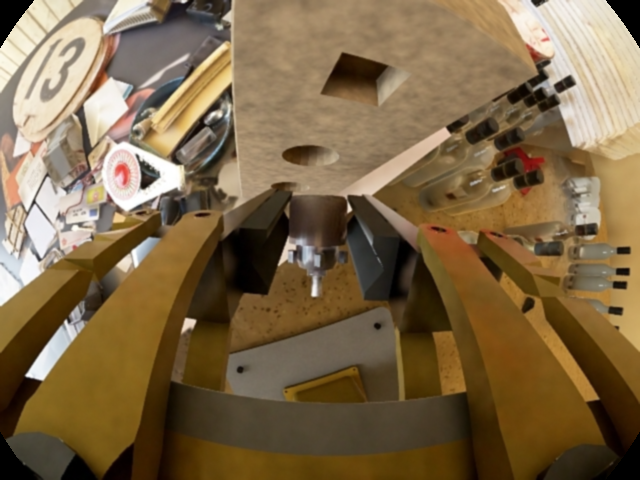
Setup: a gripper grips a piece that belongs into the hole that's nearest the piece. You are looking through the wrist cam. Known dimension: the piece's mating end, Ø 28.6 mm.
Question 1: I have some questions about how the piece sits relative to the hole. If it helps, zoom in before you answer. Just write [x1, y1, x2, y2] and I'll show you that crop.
[140, 130, 410, 400]
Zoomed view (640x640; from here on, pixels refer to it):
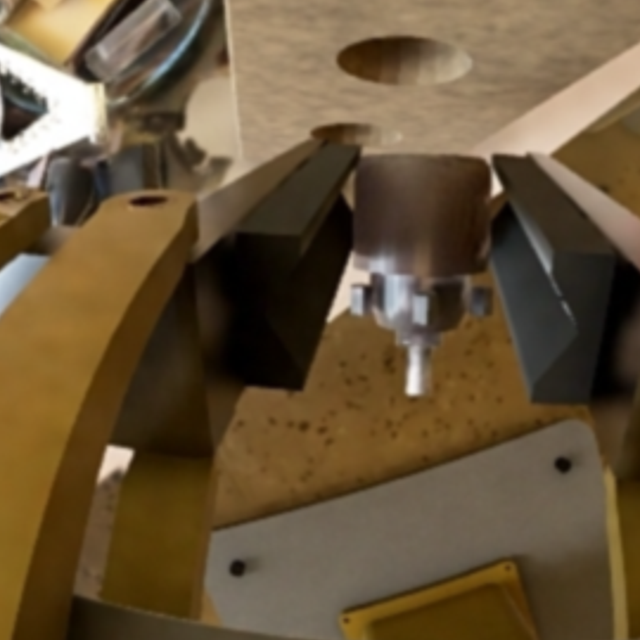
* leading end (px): [423, 157]
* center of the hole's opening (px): [403, 63]
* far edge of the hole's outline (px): [404, 85]
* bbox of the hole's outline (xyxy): [336, 36, 471, 85]
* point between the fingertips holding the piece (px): [424, 194]
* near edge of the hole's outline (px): [403, 35]
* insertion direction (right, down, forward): [0.03, -1.00, 0.06]
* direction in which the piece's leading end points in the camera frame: [0.02, -0.99, -0.10]
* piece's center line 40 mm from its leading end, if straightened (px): [418, 350]
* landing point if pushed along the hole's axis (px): [426, 63]
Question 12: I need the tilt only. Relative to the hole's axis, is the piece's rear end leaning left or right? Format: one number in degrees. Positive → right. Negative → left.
0
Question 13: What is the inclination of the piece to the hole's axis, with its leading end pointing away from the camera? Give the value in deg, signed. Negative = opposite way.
-9
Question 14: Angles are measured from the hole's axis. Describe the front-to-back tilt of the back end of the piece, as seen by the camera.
Leaning away from the camera
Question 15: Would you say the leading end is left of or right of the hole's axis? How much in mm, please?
right, 4.9 mm
